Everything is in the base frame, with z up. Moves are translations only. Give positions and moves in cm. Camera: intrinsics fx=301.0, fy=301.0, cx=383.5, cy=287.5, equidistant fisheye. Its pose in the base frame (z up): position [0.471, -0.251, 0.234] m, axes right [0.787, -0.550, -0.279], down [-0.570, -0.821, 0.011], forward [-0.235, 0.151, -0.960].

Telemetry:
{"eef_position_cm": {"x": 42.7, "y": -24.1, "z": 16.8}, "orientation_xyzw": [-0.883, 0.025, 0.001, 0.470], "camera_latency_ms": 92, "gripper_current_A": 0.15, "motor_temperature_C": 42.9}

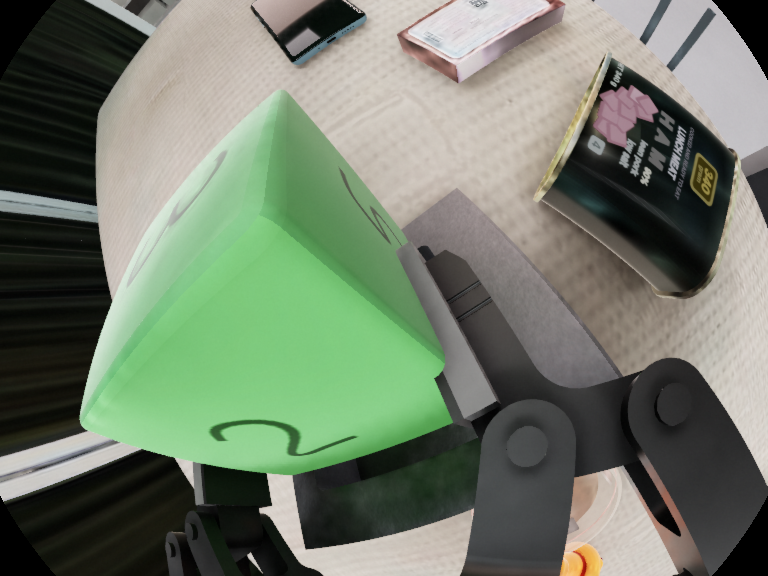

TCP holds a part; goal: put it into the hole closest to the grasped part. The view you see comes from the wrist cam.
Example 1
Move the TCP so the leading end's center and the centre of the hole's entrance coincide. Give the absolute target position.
{"x": 43.0, "y": -25.0, "z": 16.2}
